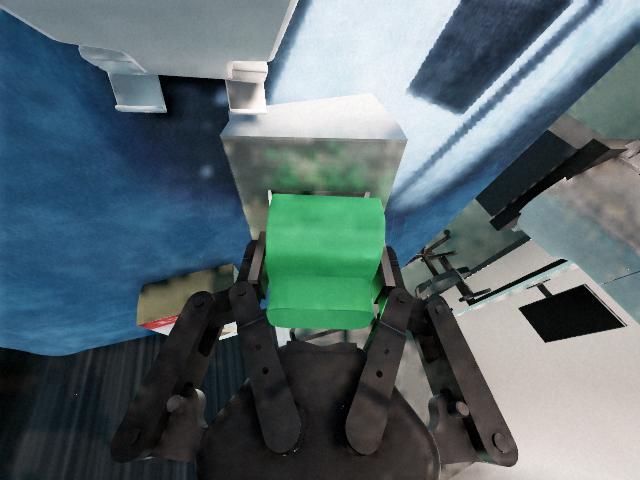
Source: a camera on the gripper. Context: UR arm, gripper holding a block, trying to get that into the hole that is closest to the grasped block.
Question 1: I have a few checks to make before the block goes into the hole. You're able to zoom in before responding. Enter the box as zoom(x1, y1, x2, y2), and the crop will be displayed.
zoom(230, 120, 440, 330)
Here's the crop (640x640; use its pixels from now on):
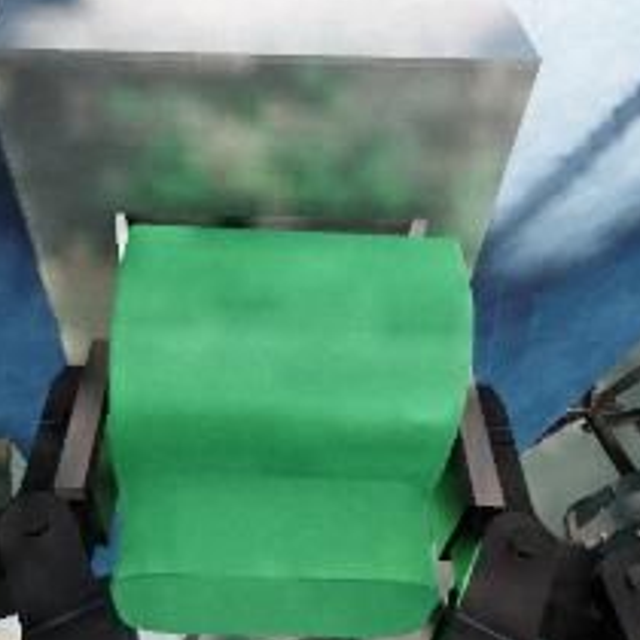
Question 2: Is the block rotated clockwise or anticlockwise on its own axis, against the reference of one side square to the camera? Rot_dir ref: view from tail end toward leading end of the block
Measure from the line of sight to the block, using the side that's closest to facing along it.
Clockwise
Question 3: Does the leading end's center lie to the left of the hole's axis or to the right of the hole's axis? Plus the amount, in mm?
3.7 mm right
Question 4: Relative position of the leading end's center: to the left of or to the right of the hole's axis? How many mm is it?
3.7 mm right
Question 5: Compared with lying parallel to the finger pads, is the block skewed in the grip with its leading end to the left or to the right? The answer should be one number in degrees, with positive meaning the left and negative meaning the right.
0
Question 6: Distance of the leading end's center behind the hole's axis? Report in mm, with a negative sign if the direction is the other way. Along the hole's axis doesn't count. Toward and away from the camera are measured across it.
-4.5
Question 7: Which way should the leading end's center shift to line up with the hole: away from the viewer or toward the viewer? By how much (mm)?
4.5 mm away
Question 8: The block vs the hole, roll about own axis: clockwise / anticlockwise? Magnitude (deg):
1° clockwise
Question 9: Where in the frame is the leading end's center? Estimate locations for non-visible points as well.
[279, 336]
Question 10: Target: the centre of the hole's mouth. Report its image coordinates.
[263, 322]
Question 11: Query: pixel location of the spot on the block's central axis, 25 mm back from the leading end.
[278, 424]
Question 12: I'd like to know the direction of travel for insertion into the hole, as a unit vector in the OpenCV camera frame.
[-0.01, -0.76, 0.65]
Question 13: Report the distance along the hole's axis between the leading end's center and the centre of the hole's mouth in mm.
9.2 mm
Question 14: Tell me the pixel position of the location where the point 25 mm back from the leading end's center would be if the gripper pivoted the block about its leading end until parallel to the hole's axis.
[280, 424]
